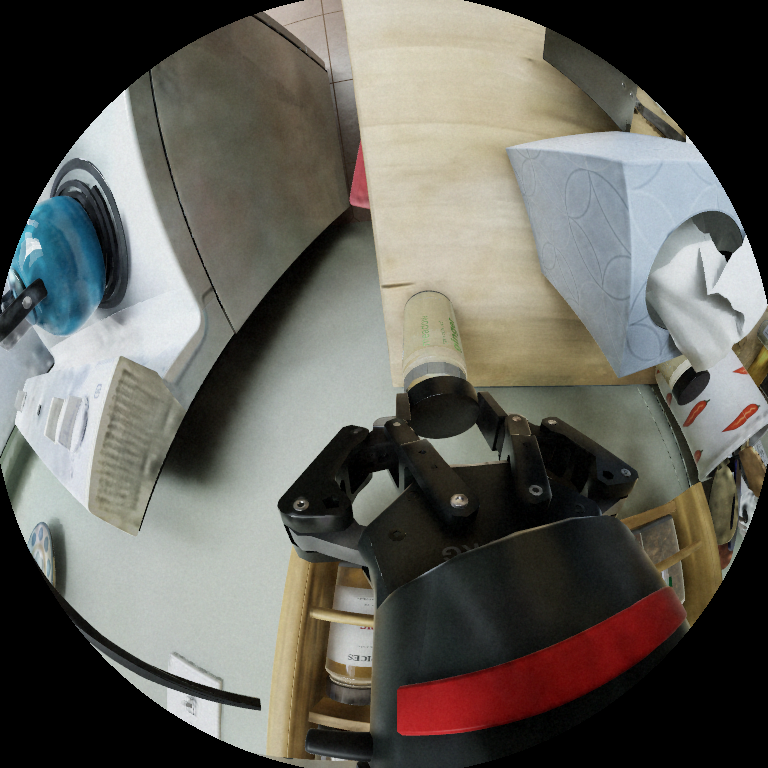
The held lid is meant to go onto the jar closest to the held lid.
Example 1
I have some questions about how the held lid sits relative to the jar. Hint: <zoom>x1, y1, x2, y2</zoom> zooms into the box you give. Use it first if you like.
<zoom>370, 340, 500, 470</zoom>
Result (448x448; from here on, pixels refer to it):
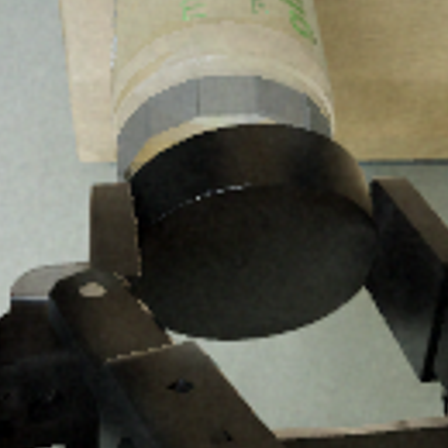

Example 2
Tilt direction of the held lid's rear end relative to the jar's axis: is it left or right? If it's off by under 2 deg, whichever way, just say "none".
Right

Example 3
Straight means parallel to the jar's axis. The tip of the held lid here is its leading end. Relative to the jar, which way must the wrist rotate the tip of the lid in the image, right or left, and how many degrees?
Right, 4 degrees

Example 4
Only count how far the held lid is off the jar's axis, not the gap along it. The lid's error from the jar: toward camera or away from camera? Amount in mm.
Away from camera, 3.2 mm.
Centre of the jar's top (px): (227, 186)
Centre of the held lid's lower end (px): (242, 212)
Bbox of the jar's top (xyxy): [118, 109, 336, 251]
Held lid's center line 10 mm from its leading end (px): (249, 254)
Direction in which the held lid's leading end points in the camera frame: [0.01, -0.72, 0.69]
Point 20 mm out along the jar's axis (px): (231, 272)
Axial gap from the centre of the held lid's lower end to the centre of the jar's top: 4.2 mm
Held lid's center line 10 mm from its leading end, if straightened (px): (245, 255)
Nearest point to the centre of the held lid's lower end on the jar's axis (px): (228, 203)
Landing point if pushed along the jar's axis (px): (241, 196)
